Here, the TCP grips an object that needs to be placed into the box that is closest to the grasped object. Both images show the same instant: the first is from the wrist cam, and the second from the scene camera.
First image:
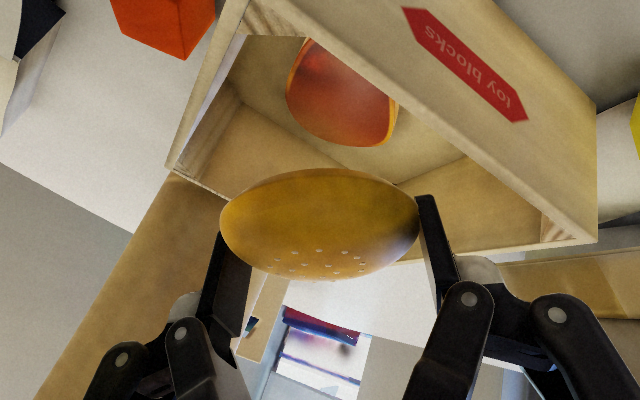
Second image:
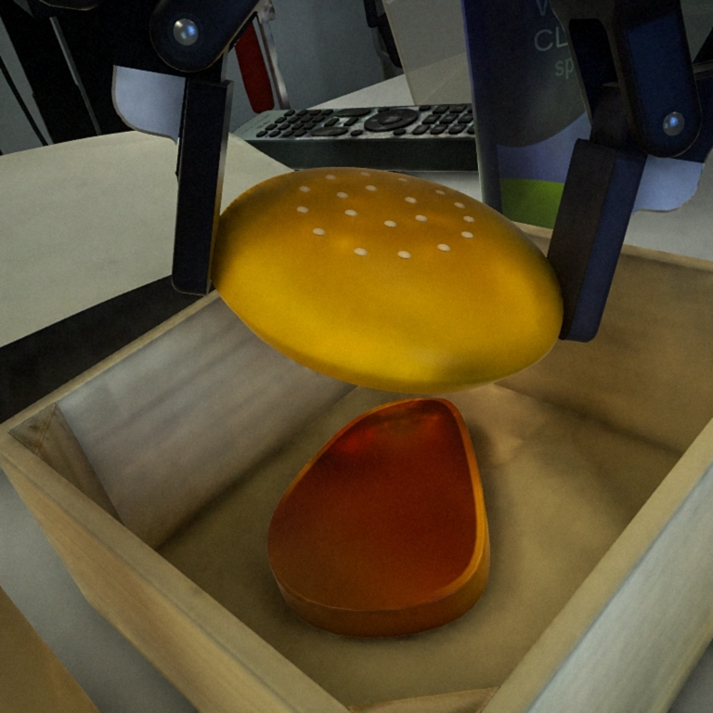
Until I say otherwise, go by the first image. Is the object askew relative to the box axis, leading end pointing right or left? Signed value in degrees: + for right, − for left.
-20
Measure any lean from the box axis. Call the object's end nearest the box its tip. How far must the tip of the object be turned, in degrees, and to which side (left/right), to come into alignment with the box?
20 degrees, right
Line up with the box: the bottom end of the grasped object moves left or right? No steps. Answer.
right
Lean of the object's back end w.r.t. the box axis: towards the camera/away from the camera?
towards
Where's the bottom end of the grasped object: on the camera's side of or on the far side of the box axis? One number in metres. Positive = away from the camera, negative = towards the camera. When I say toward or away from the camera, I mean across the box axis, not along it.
-0.0064
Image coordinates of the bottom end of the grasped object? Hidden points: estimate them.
(320, 217)
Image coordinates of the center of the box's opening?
(332, 196)
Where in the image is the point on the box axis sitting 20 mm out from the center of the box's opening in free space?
(317, 239)
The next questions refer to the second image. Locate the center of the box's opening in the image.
(388, 365)
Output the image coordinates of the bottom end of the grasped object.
(378, 294)
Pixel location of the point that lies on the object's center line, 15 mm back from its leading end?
(393, 230)
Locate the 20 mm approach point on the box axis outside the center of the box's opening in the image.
(371, 285)
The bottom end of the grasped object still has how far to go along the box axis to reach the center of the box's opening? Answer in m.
0.0137 m
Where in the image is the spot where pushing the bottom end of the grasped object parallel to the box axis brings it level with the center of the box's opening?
(389, 346)
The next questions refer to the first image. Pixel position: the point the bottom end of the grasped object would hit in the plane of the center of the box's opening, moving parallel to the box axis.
(330, 188)
